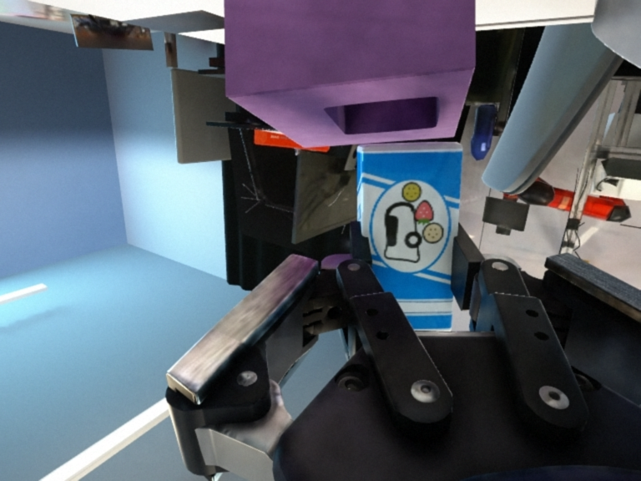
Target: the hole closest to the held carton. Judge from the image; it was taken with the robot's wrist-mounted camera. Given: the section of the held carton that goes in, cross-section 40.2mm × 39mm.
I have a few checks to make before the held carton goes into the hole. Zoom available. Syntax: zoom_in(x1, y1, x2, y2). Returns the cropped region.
zoom_in(190, 20, 560, 390)
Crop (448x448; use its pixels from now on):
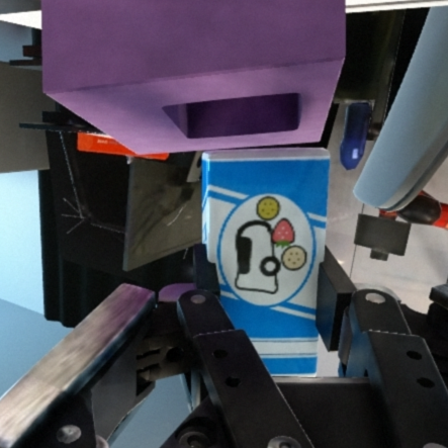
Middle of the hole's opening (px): [236, 119]
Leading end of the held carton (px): [259, 149]
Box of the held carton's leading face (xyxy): [202, 147, 331, 151]
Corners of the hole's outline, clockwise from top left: [159, 105], [304, 90], [299, 130], [188, 139]
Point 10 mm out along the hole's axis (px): [236, 147]
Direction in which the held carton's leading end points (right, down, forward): [-0.03, -0.97, -0.26]
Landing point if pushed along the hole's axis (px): [259, 117]
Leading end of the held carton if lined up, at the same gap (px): [236, 150]
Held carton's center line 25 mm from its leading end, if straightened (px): [259, 220]
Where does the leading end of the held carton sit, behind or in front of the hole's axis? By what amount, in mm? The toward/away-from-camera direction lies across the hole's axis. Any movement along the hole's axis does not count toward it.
In front, 0.2 mm
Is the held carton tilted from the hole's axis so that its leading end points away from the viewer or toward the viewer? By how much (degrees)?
Toward, 13°
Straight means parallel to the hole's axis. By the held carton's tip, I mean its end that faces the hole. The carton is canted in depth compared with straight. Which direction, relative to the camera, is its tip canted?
Toward the camera
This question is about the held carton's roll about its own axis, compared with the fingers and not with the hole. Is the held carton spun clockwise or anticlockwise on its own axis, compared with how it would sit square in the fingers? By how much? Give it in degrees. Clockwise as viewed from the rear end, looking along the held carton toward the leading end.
0°
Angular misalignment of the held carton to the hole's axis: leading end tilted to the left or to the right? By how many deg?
Right, 1°
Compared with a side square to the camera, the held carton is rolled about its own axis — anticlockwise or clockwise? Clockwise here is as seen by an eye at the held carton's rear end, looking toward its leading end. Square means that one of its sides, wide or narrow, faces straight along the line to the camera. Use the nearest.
Clockwise
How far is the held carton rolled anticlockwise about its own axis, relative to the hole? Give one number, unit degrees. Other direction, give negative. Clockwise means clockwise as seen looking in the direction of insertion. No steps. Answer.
-13
